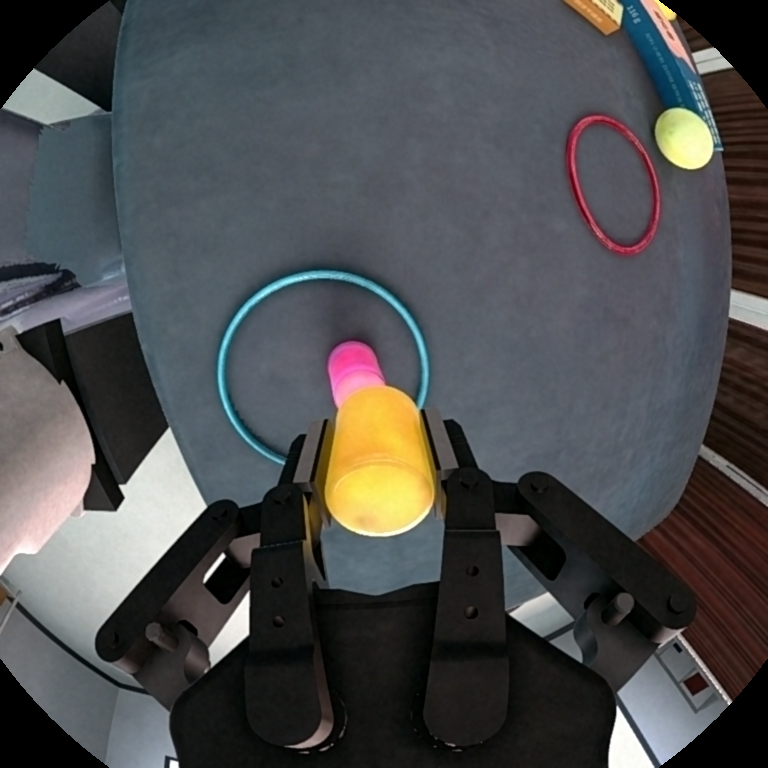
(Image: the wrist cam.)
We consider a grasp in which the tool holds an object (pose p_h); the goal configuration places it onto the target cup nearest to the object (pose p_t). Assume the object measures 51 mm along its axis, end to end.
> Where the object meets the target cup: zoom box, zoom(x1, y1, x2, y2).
zoom(280, 310, 510, 540)
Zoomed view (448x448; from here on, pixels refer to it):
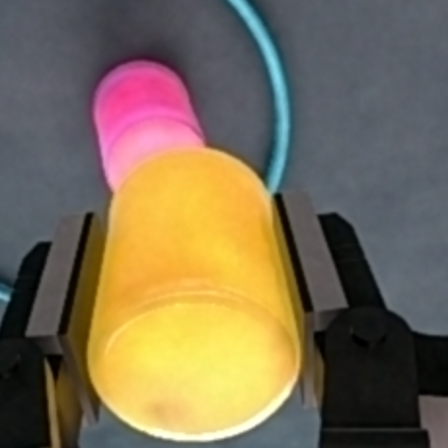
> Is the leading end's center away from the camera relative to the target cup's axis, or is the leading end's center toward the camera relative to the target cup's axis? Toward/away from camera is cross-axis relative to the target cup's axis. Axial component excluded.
away
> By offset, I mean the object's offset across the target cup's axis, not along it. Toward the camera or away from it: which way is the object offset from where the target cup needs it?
Away
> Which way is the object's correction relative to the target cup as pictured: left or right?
Left
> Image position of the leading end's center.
(191, 223)
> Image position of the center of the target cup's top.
(158, 168)
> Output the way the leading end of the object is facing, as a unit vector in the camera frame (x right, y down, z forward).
[-0.02, -0.36, 0.93]
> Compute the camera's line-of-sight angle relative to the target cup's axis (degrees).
24
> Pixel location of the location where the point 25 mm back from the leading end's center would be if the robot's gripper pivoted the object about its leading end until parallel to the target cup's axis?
(212, 282)
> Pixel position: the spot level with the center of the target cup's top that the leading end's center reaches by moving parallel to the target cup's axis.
(174, 174)
